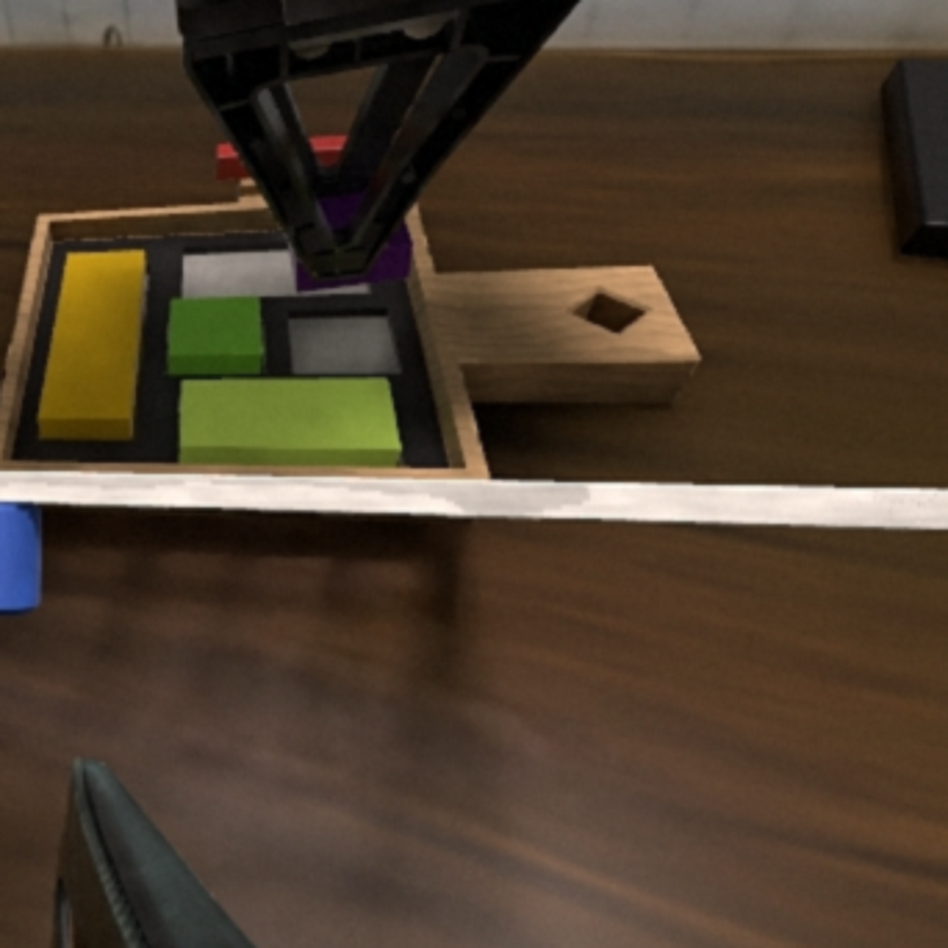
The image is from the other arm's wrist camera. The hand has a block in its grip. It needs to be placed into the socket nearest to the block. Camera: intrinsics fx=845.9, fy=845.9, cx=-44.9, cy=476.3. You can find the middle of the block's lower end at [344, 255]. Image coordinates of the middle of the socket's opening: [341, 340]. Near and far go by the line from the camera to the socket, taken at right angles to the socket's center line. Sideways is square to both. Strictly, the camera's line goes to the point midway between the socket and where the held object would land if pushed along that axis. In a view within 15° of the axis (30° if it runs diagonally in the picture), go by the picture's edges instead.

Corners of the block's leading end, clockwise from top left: [285, 234], [390, 218], [409, 279], [296, 294]
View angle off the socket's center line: 49 degrees
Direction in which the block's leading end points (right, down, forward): [0.29, 0.64, 0.72]
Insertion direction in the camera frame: [0.19, 0.64, 0.74]
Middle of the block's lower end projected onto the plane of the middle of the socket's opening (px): [326, 353]
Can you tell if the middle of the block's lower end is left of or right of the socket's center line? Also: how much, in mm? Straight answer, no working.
3.6 mm left
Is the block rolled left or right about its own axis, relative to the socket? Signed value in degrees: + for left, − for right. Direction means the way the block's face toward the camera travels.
-2
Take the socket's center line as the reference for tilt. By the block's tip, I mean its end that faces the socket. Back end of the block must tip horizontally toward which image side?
Right
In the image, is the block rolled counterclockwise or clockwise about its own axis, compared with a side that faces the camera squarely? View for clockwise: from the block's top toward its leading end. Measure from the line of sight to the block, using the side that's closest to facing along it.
Counterclockwise
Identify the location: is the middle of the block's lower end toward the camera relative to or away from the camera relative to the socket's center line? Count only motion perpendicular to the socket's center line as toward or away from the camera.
Toward
